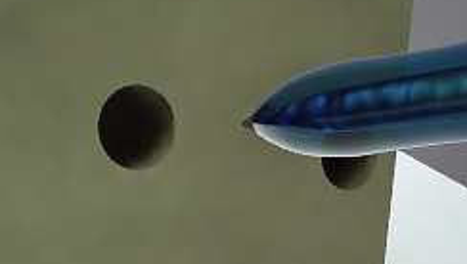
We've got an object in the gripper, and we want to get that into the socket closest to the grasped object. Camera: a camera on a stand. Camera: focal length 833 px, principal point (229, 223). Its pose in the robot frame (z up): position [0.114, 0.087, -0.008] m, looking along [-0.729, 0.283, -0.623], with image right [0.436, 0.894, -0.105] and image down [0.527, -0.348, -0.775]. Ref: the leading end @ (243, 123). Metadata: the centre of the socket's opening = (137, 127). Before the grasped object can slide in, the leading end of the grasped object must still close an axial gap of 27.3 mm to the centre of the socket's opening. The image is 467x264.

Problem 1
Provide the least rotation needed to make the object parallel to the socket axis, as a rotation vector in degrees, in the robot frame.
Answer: [-1, 4, -1]
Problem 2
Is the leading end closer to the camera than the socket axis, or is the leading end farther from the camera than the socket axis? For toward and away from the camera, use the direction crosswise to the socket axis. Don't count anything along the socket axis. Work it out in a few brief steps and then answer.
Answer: Leading end at (243, 123), socket at (137, 127)
Gap along the axis ≈ 27.3 mm
Pushed straight in, it lands at (147, 124)
Its miss has a component of 9.3 px farther from the camera
Scale that way ≈ 6.02 px/mm
Offset = 9.3 / 6.02 = 1.5 mm
=> Farther
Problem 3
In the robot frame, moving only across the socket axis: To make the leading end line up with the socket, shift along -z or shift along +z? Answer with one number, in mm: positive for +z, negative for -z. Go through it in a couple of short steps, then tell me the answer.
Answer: Move down in the image ≈ 0.5 mm, along [0.44, -0.31, -0.84]
Move farther from the camera ≈ -1.5 mm, along [-0.04, 0.93, -0.36]
z: 0.5 × -0.84 + -1.5 × -0.36 = 0.1 mm
=> 0.1
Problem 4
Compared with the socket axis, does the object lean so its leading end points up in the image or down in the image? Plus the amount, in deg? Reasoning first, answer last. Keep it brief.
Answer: Leading end at (243, 123)
30 mm back along its center line: (410, 100)
If it were straight, that would be at (415, 122)
The difference has a component of 22.4 px up in the image
At about 10.88 px/mm, that's 22.4 / 10.88 = 2.1 mm
Its tail end leans asin(2.1 / 30) = 4° that way, so its leading end points down in the image
=> Down, 4°
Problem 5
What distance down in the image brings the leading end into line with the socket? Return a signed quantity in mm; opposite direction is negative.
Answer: 0.5
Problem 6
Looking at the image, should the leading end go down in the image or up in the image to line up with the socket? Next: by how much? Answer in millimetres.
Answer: Down, 0.5 mm
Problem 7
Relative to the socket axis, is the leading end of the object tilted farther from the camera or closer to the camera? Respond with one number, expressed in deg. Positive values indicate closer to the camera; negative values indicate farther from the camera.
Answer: -1
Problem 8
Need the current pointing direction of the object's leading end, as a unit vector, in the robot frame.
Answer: [-0.87, -0.19, -0.46]
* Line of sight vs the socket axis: 25°
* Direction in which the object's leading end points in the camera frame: [-0.50, -0.03, 0.86]
